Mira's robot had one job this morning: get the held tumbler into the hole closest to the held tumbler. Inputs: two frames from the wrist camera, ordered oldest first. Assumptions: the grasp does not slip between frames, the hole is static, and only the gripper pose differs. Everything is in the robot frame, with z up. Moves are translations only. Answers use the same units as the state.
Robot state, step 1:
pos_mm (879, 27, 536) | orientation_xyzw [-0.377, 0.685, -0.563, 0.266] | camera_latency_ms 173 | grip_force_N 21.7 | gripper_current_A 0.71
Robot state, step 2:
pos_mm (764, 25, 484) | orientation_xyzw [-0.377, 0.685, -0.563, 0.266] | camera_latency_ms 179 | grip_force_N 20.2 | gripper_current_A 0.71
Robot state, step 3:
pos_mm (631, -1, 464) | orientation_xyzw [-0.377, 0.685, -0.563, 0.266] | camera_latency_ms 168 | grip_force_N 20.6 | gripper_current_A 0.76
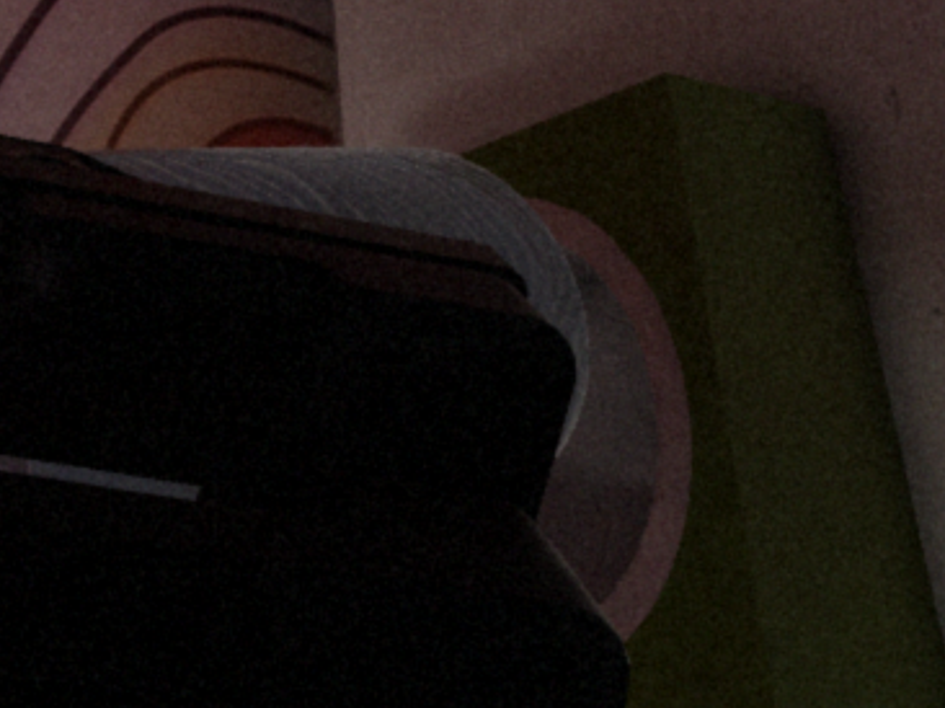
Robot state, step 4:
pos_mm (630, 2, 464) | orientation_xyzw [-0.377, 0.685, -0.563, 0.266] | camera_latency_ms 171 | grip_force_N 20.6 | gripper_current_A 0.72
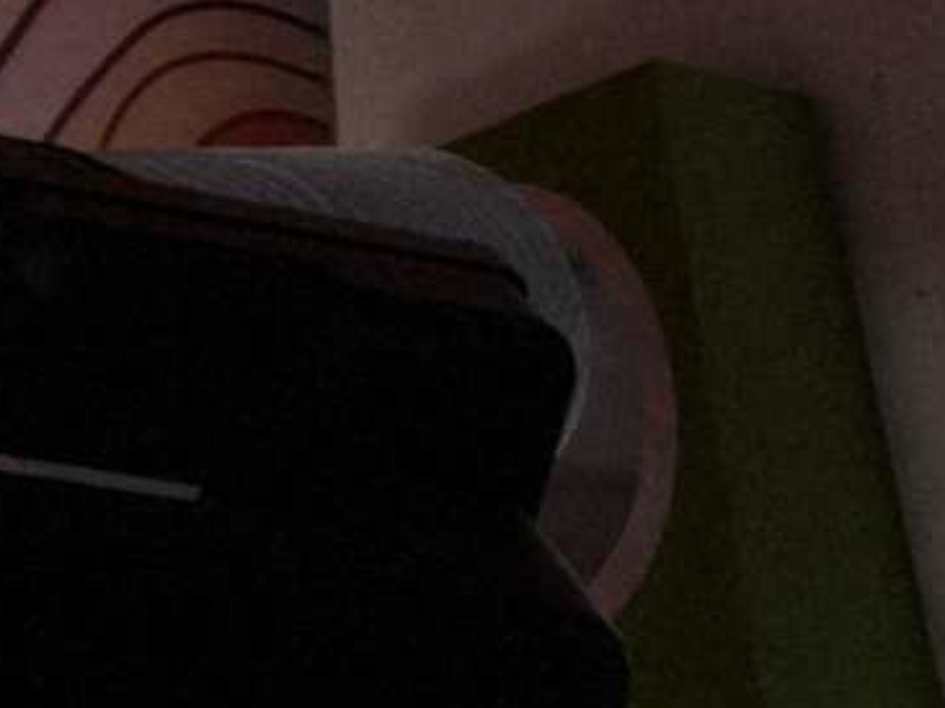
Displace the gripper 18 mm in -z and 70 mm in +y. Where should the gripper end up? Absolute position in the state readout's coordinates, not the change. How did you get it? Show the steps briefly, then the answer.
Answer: Now at (630, 2, 464)
Move by (0, 70, -18)
x: 630 + 0 = 630
y: 2 + 70 = 72
z: 464 - 18 = 446
Answer: (630, 72, 446)

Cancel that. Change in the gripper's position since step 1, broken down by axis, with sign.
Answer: (-249, -25, -72)

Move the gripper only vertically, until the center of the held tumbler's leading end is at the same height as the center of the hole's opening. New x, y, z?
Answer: (630, 2, 445)
